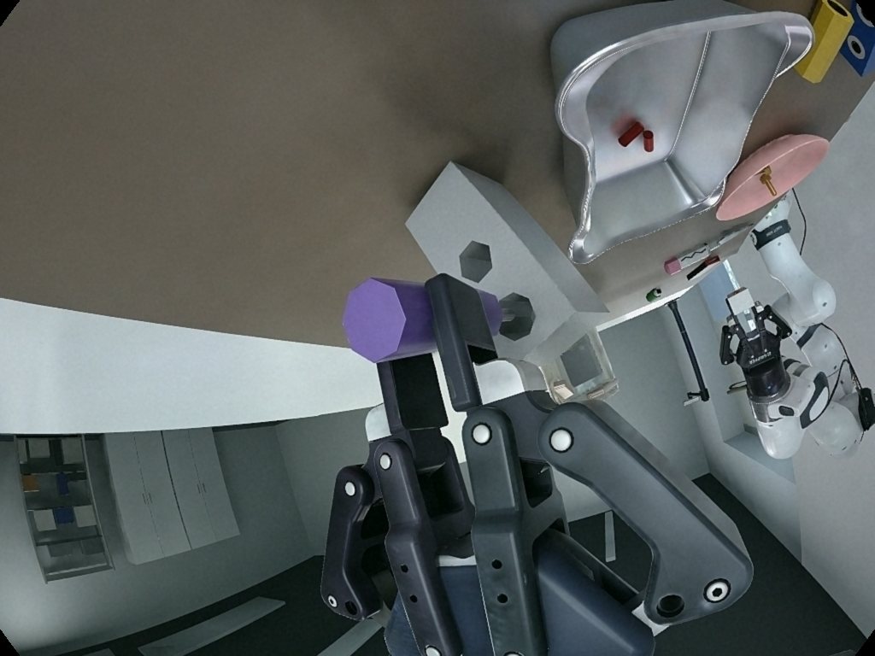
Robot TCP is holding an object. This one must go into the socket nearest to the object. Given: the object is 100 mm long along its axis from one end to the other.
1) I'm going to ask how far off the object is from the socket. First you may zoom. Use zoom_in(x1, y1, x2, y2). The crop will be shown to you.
zoom_in(440, 270, 560, 390)
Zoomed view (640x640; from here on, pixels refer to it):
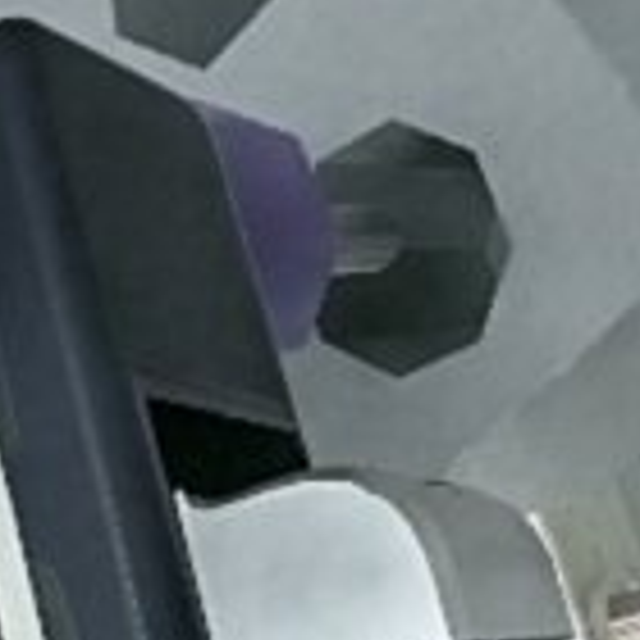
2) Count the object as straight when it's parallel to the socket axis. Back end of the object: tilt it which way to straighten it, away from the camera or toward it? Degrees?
Away from the camera, 12°
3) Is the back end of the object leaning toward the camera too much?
Yes
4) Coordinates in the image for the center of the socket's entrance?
(396, 248)
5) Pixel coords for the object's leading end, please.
(372, 238)
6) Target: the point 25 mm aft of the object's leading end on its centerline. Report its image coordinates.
(266, 242)
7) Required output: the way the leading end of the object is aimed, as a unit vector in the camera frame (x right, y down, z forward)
[0.52, -0.05, 0.85]
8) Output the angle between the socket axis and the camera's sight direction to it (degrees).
31 degrees
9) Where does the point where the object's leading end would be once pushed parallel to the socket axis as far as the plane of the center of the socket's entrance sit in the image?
(391, 238)
